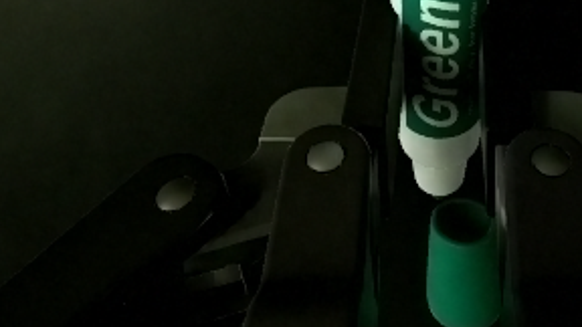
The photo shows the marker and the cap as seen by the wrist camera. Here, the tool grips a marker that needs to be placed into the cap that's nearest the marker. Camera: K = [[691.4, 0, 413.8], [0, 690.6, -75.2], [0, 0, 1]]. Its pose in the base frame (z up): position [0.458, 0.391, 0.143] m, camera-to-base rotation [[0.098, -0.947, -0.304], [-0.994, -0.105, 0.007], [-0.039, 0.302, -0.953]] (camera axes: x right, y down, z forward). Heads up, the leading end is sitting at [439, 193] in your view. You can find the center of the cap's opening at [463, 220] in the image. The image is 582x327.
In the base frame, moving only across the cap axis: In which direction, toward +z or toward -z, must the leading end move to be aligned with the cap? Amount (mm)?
0.2 mm +z
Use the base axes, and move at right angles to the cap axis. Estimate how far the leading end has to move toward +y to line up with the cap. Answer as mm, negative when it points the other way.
-5.6
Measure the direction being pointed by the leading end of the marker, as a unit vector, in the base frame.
[-0.95, -0.10, -0.30]
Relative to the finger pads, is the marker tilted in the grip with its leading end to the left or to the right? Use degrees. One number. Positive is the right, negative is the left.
-0.4
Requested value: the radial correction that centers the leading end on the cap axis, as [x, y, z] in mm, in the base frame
[0.6, -5.6, 0.2]
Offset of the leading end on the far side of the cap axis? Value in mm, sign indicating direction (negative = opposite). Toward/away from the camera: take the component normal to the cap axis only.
0.1
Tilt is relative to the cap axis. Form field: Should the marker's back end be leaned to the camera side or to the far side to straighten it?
The back end should be leaned 17.6° to the far side.
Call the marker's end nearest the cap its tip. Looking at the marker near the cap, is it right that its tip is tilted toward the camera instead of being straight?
No
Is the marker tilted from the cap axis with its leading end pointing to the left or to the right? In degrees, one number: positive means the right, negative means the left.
-0.5
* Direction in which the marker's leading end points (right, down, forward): [0.02, 0.82, 0.58]
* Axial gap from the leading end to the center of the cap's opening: 7.2 mm
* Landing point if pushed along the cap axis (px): [439, 219]
